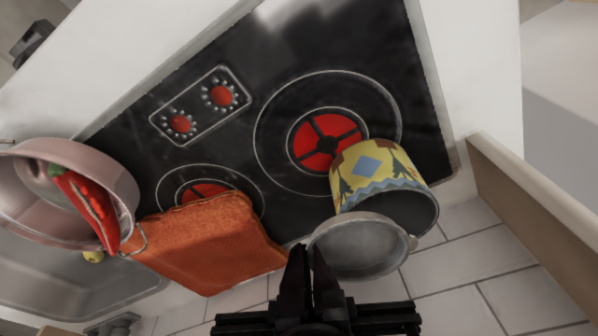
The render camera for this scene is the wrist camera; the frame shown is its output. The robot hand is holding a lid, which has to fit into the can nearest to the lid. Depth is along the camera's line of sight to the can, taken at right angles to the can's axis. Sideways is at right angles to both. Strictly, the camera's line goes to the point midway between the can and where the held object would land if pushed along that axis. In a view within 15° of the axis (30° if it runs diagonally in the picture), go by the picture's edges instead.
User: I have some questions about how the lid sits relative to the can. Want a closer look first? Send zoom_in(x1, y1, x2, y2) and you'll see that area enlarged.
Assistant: zoom_in(180, 26, 490, 336)
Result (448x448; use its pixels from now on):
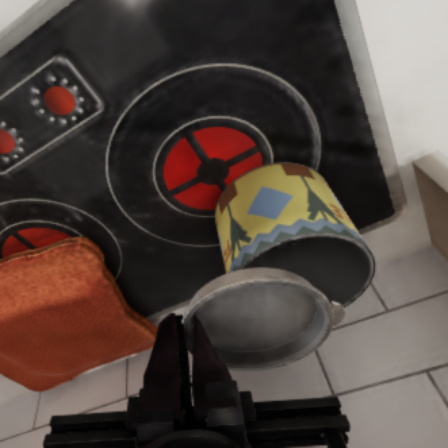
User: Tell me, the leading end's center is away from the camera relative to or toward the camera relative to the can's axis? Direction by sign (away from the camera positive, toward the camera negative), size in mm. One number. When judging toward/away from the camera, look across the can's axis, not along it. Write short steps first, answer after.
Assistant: Leading end at (252, 312), can at (301, 284)
Gap along the axis ≈ 6.0 mm
Pushed straight in, it lands at (249, 301)
Its miss has a component of 3.3 px away from the camera
Scale that way ≈ 1.32 px/mm
Offset = 3.3 / 1.32 = 2.5 mm
Answer: 2.5
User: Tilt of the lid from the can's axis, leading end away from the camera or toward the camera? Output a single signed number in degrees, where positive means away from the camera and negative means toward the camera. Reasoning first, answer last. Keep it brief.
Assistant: If it were straight, the lid would be seen about 57° from end-on
It's seen about 54° from end-on
Its back end leans 57 - 54 = 3° toward the camera, so its leading end points away from the camera
Answer: 3
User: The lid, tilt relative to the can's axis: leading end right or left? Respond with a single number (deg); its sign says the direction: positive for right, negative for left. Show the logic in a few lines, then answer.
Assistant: Leading end at (252, 312)
10 mm back along its center line: (256, 331)
If it were straight, that would be at (257, 332)
The difference has a component of 0.4 px left
At about 2.36 px/mm, that's 0.4 / 2.36 = 0.2 mm
Its back end leans asin(0.2 / 10) = 1° that way, so its leading end points right
Answer: 1
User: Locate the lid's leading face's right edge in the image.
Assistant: (317, 297)
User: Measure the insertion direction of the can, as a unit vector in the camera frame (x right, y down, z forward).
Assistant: [-0.04, -0.63, 0.78]
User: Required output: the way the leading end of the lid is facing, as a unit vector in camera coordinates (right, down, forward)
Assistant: [-0.01, -0.59, 0.81]
